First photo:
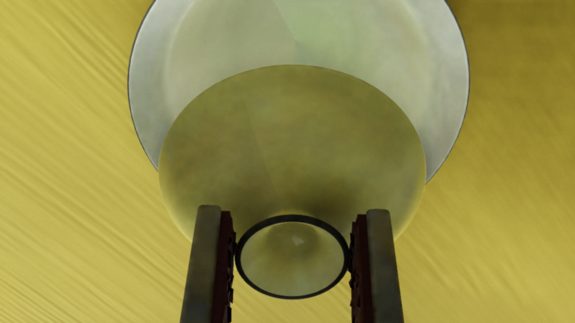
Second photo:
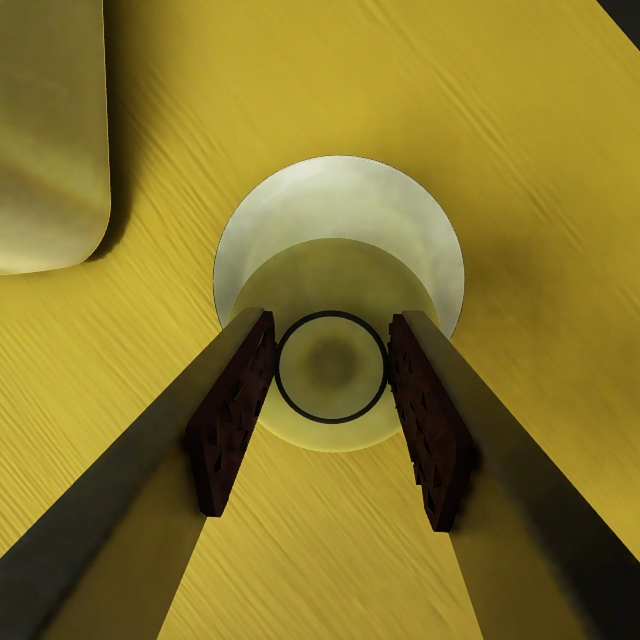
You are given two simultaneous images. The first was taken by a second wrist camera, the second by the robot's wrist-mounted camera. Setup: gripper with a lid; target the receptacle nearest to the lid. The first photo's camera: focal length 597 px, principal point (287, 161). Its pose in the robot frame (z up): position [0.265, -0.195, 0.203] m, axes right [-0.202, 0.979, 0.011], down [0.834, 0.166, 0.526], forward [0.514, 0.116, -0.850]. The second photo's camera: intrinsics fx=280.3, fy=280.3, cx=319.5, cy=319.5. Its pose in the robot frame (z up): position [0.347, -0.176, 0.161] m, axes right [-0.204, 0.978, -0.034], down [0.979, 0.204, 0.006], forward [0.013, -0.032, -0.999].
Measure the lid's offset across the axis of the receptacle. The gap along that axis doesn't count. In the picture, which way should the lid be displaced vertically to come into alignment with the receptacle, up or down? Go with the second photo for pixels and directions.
Up
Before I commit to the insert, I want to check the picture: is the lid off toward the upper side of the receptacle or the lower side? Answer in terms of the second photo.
It's off toward the lower side in the picture.
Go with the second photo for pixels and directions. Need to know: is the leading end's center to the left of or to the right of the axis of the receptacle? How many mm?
Left, 1.9 mm
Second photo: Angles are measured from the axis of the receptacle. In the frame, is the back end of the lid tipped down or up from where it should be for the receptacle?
down
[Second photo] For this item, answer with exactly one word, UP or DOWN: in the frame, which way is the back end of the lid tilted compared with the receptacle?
DOWN
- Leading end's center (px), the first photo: (292, 182)
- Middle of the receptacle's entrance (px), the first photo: (299, 104)
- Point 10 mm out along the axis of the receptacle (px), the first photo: (300, 122)
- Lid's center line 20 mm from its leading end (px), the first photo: (292, 230)
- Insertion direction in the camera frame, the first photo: [-0.01, -0.53, 0.85]
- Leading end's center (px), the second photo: (331, 347)
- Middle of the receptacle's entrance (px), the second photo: (336, 281)
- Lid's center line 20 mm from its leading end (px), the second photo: (331, 358)
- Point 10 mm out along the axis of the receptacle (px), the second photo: (337, 277)
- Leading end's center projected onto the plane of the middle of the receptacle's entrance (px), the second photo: (331, 346)
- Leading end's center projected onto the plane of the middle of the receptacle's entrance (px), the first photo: (291, 178)
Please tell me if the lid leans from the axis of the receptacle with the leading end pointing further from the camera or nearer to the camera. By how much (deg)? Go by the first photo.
Nearer, 4°
